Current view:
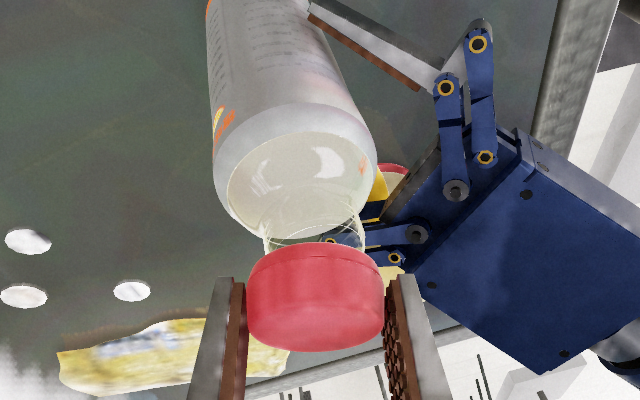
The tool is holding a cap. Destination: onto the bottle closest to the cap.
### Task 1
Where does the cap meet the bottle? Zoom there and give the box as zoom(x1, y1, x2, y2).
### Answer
zoom(210, 190, 410, 390)
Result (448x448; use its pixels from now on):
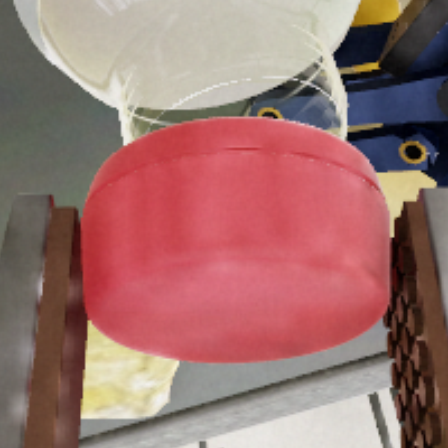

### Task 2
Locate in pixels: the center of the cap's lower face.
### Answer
(234, 185)

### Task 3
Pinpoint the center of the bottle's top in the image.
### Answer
(242, 148)

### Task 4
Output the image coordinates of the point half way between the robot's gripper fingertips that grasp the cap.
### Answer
(235, 242)

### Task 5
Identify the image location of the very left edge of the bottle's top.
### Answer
(134, 175)

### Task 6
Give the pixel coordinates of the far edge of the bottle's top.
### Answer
(255, 206)

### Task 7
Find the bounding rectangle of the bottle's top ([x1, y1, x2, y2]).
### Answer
[134, 75, 346, 211]

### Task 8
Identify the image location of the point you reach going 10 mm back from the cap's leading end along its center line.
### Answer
(236, 256)

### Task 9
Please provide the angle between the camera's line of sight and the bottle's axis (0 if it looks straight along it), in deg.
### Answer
54

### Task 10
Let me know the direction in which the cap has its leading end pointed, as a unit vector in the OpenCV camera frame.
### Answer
[-0.03, -0.80, 0.60]

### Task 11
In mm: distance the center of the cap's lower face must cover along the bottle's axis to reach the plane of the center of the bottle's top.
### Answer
5.6 mm

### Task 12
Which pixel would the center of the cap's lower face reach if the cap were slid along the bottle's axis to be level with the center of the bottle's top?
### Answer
(226, 151)

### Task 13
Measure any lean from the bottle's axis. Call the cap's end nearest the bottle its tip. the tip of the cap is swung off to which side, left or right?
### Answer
right

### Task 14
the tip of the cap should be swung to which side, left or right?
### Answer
left

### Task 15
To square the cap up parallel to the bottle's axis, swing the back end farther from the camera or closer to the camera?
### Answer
Closer

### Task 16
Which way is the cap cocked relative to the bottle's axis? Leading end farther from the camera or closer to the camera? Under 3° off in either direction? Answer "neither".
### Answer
Closer

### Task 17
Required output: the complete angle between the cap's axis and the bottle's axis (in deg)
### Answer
12
